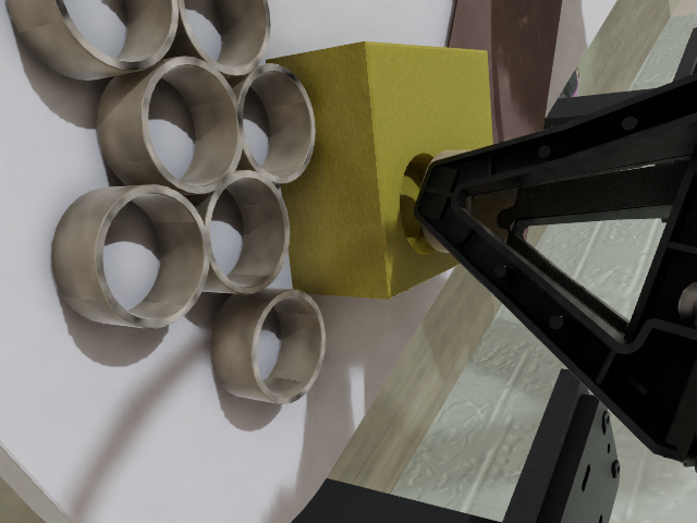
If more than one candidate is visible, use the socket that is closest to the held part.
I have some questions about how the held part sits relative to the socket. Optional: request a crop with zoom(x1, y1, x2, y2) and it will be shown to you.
zoom(370, 100, 570, 300)
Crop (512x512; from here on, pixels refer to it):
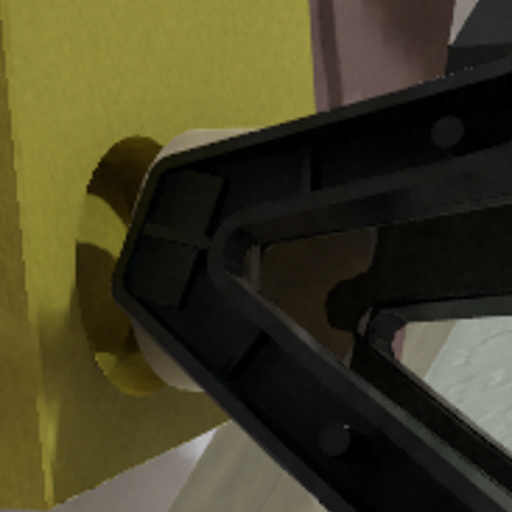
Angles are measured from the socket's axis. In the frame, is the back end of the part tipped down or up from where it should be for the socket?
down
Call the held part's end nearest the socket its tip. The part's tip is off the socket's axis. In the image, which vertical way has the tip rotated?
Up
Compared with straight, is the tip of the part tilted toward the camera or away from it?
The tip is tilted 4° away from the camera.
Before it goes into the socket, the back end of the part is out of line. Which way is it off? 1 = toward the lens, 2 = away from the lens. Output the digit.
1
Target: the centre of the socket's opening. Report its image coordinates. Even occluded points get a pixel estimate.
(142, 266)
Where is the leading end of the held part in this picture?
(196, 260)
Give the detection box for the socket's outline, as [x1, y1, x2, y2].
[75, 136, 201, 395]
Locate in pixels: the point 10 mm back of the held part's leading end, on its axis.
(287, 264)
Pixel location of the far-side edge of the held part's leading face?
(260, 259)
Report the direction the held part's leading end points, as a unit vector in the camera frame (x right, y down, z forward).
[-0.78, -0.09, 0.62]
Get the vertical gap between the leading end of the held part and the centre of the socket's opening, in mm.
7 mm
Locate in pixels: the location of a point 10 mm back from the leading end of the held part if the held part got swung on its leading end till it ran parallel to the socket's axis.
(291, 257)
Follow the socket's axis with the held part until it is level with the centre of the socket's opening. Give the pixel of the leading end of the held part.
(137, 261)
